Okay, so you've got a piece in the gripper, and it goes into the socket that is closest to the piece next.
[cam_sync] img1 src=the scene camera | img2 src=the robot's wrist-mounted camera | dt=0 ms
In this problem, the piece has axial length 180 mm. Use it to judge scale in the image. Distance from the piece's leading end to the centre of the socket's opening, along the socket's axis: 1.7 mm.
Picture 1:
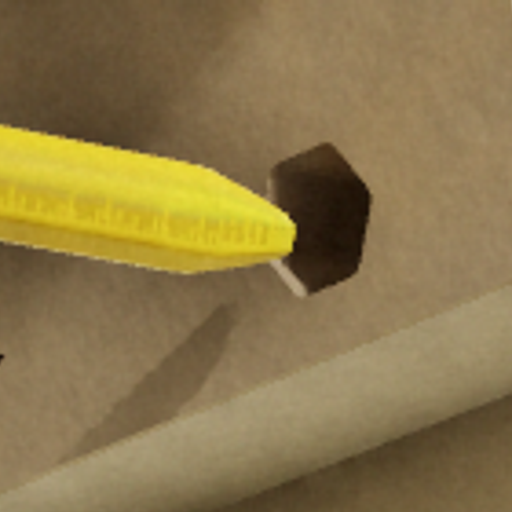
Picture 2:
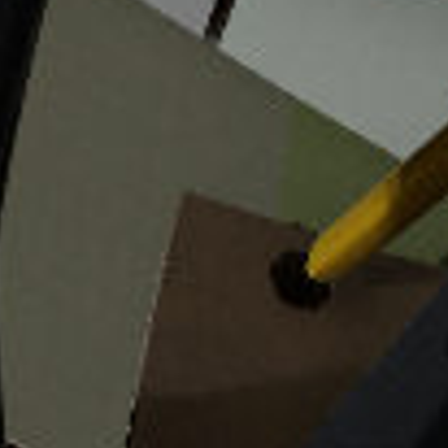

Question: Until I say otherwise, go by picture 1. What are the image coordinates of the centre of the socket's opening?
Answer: (314, 220)
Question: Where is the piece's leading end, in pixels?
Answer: (285, 237)
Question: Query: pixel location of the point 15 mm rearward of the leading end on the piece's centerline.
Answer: (115, 205)
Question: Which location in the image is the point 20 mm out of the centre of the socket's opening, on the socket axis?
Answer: (129, 192)
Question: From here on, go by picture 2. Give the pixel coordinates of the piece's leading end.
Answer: (315, 272)
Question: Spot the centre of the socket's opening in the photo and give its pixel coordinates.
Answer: (302, 279)
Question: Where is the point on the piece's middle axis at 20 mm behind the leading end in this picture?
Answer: (371, 224)
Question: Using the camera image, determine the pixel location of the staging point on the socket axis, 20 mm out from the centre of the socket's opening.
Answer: (333, 207)
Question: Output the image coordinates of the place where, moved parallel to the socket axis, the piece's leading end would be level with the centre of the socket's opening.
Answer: (312, 277)
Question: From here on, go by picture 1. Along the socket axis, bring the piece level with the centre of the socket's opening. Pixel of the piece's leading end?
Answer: (300, 239)
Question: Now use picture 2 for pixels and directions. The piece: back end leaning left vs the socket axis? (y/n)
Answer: no
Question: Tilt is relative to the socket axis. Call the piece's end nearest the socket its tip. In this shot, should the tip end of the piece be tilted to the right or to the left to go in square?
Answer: It should be tilted to the right.
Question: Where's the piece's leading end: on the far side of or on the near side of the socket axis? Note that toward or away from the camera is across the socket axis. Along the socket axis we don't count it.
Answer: far side
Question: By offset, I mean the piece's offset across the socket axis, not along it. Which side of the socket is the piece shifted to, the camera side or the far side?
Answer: The far side, 1.3 mm.
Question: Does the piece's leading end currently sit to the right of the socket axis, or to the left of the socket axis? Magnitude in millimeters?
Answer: 1.4 mm right
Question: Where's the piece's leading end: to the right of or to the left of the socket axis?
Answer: right
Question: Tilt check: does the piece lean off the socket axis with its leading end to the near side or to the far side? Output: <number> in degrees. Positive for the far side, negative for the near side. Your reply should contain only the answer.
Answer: 5.3
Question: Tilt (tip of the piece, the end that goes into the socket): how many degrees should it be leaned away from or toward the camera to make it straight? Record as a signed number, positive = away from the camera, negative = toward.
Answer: -5.3°
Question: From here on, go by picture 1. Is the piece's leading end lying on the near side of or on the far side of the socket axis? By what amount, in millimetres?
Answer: 1.1 mm to the far side
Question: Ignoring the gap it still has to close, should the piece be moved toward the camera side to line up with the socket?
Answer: Yes
